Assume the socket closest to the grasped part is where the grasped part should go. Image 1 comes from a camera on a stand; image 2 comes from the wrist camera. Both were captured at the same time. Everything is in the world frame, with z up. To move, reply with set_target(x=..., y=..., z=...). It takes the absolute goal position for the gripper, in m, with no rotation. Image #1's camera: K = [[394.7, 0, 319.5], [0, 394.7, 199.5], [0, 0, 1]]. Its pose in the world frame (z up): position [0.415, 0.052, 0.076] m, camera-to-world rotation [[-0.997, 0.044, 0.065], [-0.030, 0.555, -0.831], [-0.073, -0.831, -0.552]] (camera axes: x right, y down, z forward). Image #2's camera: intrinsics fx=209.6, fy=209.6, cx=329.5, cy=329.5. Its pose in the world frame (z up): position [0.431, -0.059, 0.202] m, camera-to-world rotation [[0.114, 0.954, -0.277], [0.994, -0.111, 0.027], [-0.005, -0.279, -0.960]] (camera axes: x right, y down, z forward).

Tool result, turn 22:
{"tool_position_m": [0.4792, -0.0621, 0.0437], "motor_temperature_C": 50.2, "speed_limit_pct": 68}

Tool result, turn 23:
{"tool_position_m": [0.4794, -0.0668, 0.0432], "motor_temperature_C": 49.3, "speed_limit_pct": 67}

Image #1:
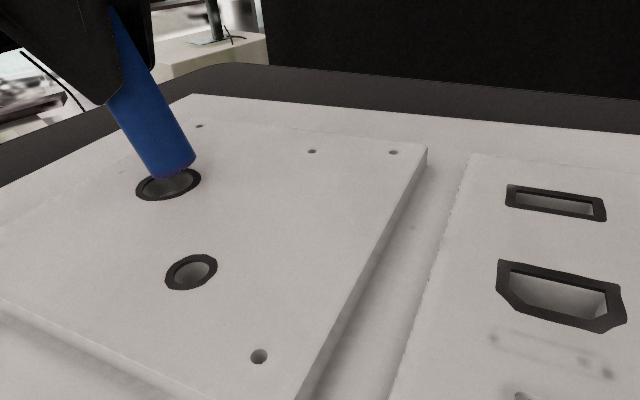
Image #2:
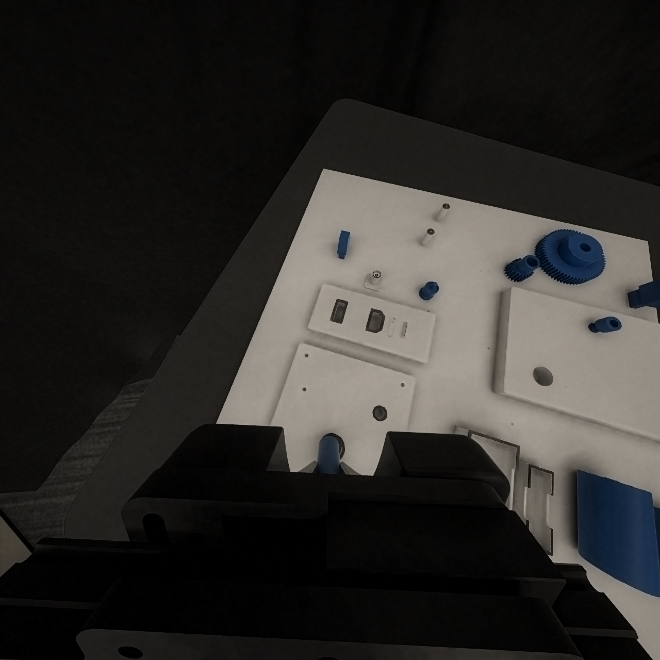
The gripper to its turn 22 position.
set_target(x=0.4792, y=-0.0621, z=0.0437)

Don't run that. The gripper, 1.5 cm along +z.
set_target(x=0.4794, y=-0.0668, z=0.0582)
